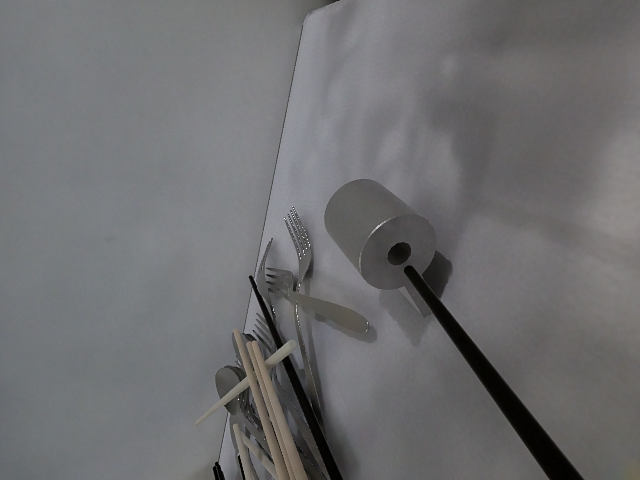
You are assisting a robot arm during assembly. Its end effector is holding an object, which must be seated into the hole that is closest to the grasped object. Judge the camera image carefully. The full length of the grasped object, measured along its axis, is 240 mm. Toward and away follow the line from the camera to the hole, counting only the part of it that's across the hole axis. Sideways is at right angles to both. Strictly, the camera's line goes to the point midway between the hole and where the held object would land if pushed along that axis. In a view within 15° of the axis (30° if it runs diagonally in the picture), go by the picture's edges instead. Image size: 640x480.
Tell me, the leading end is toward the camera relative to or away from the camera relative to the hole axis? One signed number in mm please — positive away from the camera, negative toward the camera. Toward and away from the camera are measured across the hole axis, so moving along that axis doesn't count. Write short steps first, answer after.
Leading end at x=408, y=269, hole at x=399, y=253
Gap along the axis ≈ 2.7 mm
Pushed straight in, it lands at x=404, y=265
Its miss has a component of 12.3 px away from the camera
Scale that way ≈ 1.78 px/mm
Offset = 12.3 / 1.78 = 6.9 mm
Final answer: 6.9

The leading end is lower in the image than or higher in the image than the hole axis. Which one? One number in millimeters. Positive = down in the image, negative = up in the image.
1.9

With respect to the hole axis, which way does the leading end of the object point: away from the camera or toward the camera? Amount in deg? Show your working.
Leading end at x=408, y=269
50 mm back along its center line: x=467, y=348
If it were straight, that would be at x=487, y=349
The difference has a component of 12.0 px toward the camera
At about 1.87 px/mm, that's 12.0 / 1.87 = 6.4 mm
Its tail end leans asin(6.4 / 50) = 7° that way, so its leading end points away from the camera
Final answer: Away, 7°
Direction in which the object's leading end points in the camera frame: [-0.19, -0.43, 0.88]
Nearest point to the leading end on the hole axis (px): x=402, y=257
